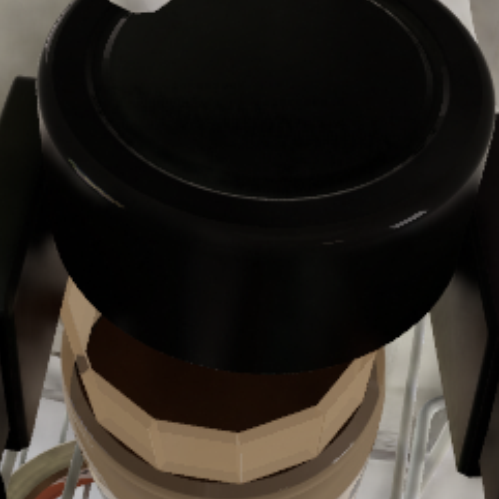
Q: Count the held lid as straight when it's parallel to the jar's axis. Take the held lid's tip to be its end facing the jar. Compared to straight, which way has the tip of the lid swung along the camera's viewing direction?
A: Toward the camera

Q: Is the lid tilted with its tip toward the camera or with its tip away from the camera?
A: It's tilted 10° with its tip toward the camera.

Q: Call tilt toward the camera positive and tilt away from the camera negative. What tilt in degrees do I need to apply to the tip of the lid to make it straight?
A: -10°

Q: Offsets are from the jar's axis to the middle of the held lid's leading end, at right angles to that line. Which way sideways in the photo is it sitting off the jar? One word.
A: right

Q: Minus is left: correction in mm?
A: -3.8 mm

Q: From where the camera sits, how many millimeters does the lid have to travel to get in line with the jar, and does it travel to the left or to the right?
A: 3.8 mm, to the left

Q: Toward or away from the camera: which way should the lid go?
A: Toward the camera

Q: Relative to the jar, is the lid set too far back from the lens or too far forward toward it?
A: Too far back from the lens, 3.3 mm.

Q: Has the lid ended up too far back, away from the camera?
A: Yes
